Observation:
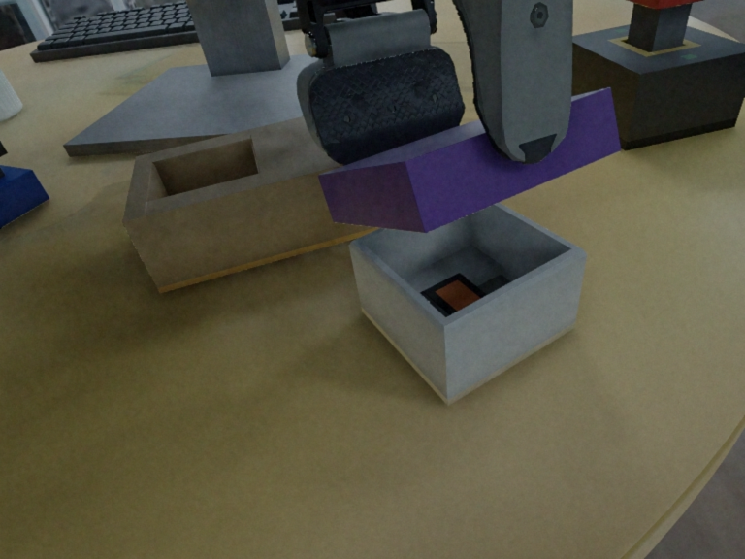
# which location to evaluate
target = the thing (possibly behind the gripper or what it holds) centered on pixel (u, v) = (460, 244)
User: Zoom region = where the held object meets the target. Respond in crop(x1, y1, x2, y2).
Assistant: crop(220, 40, 640, 460)
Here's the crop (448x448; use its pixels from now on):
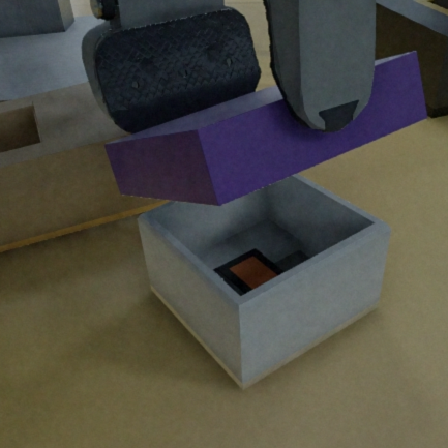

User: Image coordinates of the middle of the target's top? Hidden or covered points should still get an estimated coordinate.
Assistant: (256, 218)

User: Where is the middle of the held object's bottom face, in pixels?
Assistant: (255, 161)

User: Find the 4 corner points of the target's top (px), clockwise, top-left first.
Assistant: (136, 214), (268, 155), (391, 223), (238, 308)

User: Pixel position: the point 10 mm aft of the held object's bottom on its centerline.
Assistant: (247, 128)

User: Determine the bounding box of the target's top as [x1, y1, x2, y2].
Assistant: [136, 155, 391, 308]

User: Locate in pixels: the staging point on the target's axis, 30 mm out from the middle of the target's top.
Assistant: (253, 134)

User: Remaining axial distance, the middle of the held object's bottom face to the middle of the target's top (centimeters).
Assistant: 2.12 cm

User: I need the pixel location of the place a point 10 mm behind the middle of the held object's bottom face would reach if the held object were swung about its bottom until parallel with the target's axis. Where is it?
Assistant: (255, 130)

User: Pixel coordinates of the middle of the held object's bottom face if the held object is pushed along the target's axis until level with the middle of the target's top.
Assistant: (257, 218)

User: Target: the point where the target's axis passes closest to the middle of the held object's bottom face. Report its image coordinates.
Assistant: (254, 161)

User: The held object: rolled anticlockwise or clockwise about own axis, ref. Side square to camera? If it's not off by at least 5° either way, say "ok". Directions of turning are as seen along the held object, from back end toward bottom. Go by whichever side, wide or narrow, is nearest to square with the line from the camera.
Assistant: anticlockwise

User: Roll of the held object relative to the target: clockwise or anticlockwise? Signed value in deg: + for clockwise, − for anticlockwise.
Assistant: 1

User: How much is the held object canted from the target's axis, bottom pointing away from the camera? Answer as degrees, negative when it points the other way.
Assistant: -21
